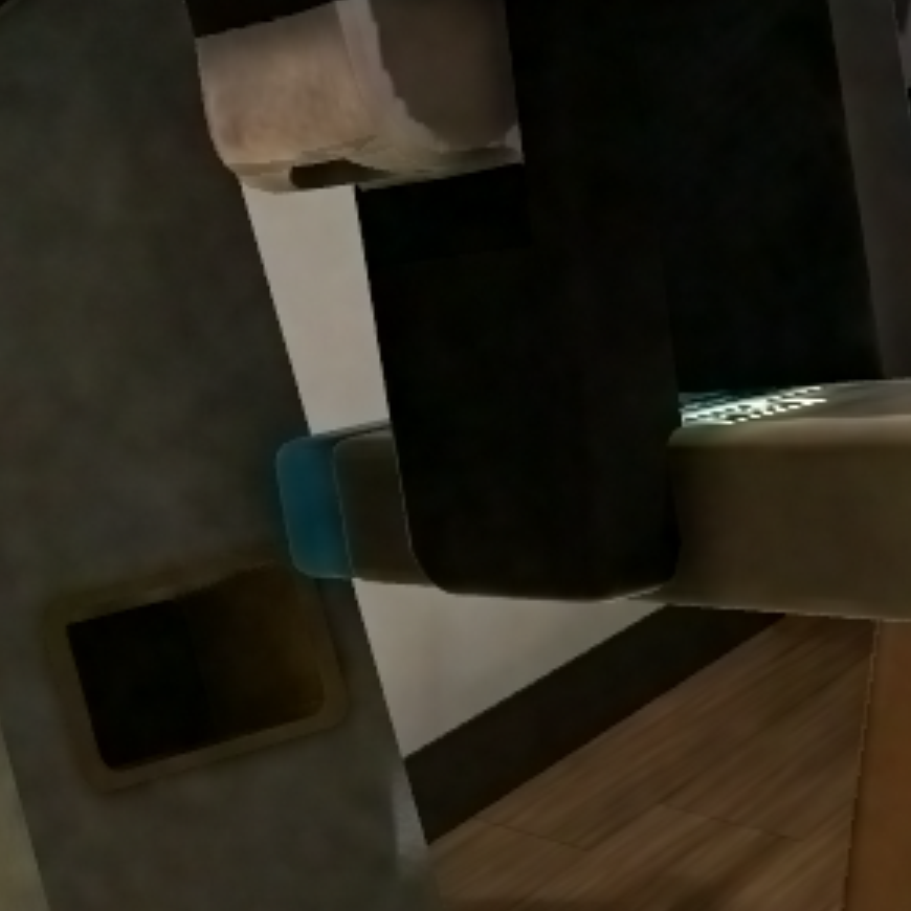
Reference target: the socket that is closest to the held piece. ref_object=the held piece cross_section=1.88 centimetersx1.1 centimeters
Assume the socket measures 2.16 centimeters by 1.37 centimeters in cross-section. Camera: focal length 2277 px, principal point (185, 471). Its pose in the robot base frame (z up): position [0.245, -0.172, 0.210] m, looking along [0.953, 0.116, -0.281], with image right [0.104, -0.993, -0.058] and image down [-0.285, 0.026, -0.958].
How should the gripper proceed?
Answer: Swing the held piece's back end 12° toward the top of the picture, pivoting on its leading end. Shift the held piece 9 mm toward the bottom of the picture and 13 mm nearer to the camera. Then guide it straight in.
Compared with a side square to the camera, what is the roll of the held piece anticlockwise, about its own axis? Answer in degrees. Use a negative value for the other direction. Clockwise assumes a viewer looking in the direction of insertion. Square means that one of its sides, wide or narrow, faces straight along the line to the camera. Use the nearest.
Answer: 12
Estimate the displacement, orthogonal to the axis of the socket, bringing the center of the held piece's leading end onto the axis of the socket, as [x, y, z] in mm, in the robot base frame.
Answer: [-10.1, 7.4, -8.9]
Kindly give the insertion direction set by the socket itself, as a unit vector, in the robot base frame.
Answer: [0.75, 0.52, -0.42]
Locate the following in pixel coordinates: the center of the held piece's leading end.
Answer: (373, 488)
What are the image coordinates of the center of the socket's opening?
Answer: (198, 663)
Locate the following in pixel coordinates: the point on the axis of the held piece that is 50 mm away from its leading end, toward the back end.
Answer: (811, 491)
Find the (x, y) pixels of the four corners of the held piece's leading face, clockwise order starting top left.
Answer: (263, 444), (457, 402), (478, 530), (286, 578)
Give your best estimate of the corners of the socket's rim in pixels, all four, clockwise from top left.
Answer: (61, 612), (286, 556), (330, 711), (105, 776)
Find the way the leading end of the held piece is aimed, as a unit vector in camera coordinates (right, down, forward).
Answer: [-0.46, 0.00, 0.89]
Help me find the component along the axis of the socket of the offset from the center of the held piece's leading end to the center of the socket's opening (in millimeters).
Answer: 15 mm
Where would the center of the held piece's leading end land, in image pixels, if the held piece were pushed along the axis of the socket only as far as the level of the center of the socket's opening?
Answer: (289, 522)
